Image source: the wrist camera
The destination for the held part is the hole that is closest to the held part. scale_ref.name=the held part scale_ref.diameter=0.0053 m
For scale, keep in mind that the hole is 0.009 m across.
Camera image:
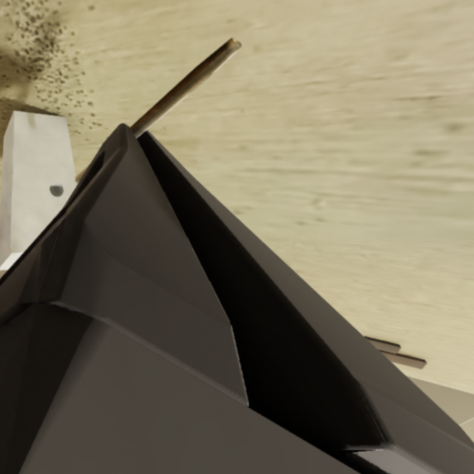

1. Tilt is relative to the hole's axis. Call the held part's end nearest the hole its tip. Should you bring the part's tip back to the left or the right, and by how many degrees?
The right, 3°

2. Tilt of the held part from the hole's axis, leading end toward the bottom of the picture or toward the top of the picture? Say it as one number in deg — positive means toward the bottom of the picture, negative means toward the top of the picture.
-3

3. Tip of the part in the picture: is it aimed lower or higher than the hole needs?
higher

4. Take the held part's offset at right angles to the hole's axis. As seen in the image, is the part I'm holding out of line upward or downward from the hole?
downward

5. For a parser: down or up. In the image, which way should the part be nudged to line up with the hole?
up
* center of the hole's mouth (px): (56, 189)
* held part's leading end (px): (78, 180)
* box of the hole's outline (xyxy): [49, 182, 63, 196]
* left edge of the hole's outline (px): (49, 188)
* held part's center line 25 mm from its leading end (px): (103, 159)
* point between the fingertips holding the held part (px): (125, 136)
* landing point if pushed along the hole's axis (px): (58, 204)
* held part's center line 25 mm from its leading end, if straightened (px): (100, 155)
